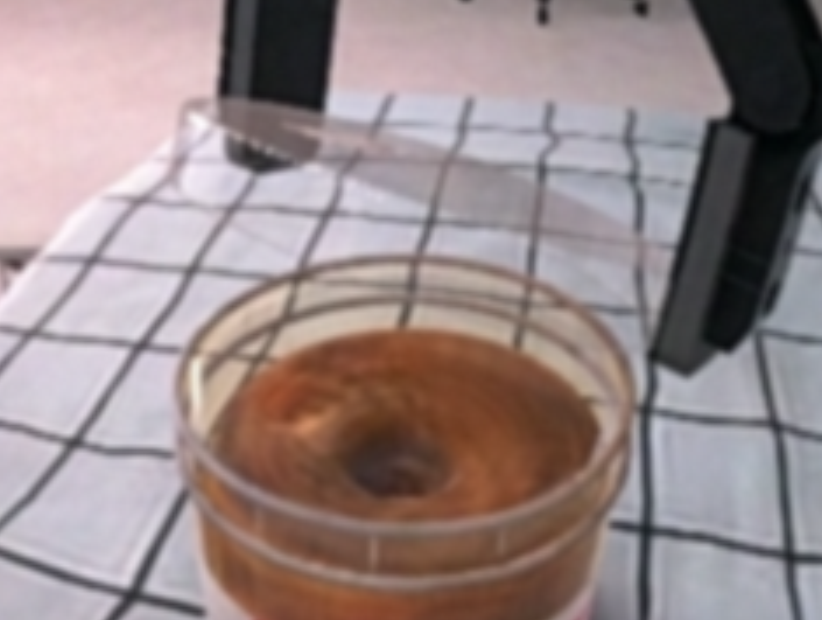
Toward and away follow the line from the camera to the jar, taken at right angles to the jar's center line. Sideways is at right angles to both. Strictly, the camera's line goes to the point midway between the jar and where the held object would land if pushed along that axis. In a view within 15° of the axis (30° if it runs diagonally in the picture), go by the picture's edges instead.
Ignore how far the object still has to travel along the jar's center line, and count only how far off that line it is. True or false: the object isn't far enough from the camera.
False
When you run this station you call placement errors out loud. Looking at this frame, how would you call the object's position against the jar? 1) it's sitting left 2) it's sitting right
2
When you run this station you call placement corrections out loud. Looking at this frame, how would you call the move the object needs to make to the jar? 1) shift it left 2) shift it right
1
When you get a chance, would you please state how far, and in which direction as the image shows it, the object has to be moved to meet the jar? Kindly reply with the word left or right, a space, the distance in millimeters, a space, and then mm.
left 2.9 mm
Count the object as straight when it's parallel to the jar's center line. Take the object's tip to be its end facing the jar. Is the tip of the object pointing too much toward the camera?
Yes
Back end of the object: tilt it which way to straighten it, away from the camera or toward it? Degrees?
Toward the camera, 16°
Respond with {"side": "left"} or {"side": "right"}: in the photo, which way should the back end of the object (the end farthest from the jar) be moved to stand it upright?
{"side": "left"}
